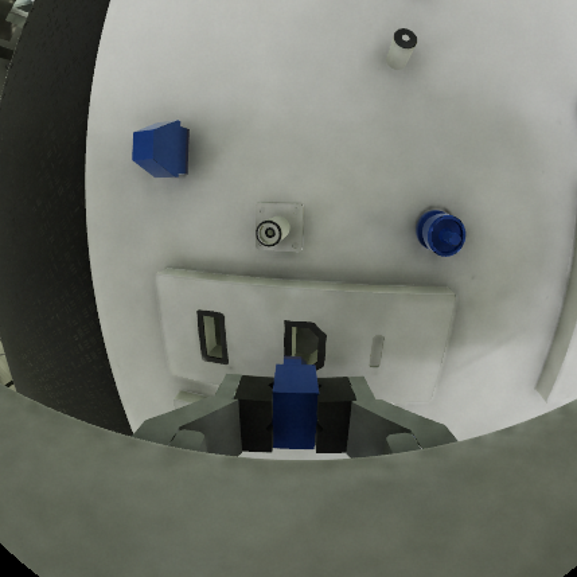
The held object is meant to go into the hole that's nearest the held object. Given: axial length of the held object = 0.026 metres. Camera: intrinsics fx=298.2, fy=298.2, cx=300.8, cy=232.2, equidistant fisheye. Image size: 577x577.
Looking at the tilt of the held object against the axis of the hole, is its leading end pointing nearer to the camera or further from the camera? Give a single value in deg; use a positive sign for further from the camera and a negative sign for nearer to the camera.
7

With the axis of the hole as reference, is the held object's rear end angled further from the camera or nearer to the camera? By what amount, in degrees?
7° nearer

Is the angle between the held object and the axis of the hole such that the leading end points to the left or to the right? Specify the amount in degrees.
8° left

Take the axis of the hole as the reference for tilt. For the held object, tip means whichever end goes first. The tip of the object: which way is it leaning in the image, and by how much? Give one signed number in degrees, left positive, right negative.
8°

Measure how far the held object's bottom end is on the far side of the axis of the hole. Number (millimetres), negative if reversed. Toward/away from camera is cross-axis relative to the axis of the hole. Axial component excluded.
5

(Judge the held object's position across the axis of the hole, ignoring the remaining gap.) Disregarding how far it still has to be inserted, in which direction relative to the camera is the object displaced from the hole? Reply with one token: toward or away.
away

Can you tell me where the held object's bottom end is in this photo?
(294, 376)

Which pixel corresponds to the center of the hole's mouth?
(304, 349)

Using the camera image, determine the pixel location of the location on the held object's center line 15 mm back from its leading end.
(294, 401)

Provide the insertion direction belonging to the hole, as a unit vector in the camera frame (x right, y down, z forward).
[0.14, -0.15, 0.98]

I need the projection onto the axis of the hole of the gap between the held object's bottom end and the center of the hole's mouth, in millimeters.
12

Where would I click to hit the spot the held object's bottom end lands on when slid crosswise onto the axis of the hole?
(299, 367)

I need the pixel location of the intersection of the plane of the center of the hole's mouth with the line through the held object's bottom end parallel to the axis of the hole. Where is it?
(299, 358)
